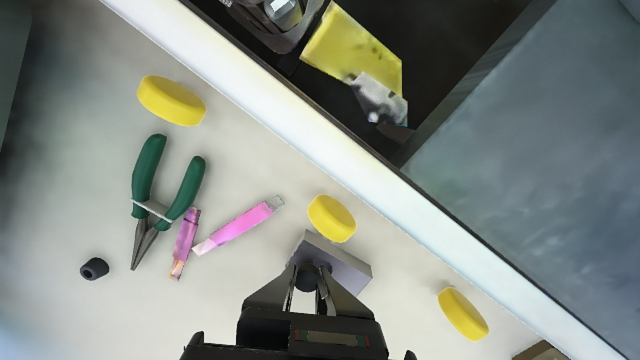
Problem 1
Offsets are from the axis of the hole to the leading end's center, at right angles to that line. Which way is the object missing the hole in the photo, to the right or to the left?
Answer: It's missing it to the left.
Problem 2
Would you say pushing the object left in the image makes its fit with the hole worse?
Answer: Yes
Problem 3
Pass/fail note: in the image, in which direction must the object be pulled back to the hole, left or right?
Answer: Right
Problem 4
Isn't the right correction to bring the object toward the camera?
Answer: Yes
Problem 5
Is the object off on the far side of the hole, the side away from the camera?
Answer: Yes
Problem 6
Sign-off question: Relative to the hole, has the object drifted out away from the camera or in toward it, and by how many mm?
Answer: Out away from the camera, 1.8 mm
